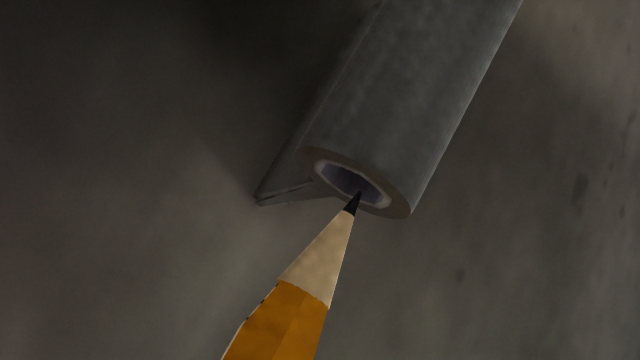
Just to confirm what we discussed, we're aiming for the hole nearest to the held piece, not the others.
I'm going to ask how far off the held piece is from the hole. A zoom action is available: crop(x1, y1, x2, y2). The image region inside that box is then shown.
crop(190, 60, 490, 360)
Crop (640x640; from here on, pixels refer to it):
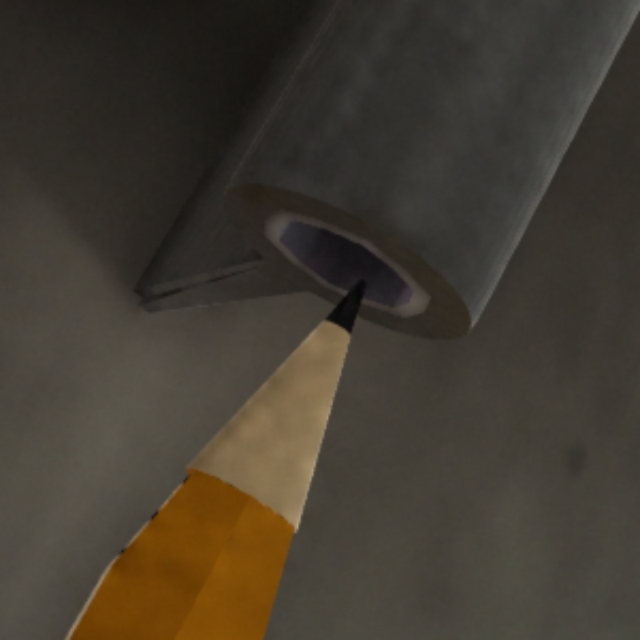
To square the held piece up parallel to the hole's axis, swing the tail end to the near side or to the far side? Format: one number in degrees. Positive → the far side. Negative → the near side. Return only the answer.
0
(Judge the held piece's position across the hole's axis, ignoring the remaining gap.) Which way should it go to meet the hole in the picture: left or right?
Left
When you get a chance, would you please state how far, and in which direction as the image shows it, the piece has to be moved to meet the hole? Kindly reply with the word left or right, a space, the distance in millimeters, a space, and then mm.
left 1.1 mm
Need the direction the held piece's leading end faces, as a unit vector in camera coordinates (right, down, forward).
[0.48, -0.83, 0.29]
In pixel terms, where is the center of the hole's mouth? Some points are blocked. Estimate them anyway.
(344, 265)
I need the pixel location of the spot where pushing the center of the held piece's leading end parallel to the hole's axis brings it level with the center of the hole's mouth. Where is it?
(373, 262)
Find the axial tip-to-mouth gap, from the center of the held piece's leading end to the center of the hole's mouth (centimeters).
0.10 cm
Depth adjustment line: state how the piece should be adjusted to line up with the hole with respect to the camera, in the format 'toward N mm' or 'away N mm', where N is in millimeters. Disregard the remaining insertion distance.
away 2.2 mm
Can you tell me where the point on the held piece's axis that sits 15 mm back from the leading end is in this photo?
(193, 586)
